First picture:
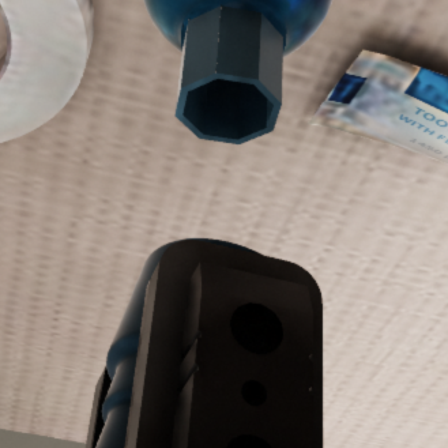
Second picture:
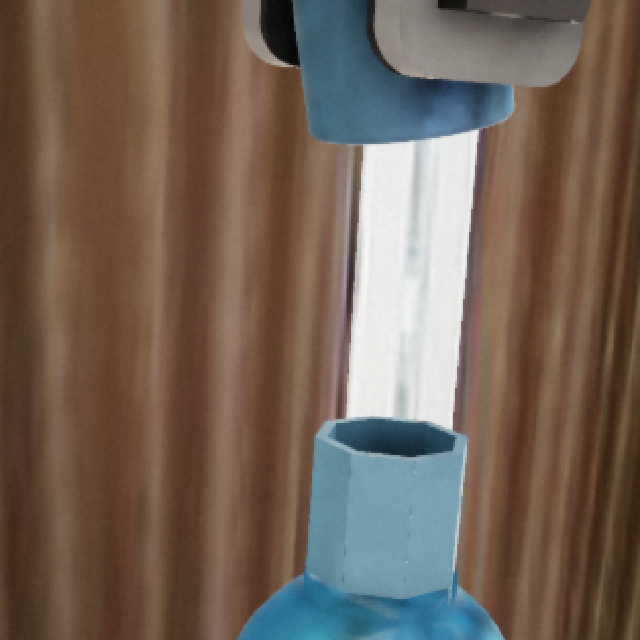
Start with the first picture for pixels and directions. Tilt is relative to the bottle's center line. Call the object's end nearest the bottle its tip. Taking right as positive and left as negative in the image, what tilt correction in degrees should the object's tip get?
-12°

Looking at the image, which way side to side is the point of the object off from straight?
Right

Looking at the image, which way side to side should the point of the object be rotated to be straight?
Left

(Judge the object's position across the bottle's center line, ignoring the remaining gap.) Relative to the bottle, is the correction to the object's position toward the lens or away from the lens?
Away from the lens

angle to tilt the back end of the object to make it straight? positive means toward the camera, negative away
-4°

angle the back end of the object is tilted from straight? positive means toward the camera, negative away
+4°

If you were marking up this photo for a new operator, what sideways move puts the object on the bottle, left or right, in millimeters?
Left, 1.6 mm

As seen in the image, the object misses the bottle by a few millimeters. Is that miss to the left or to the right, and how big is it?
To the right, 1.6 mm
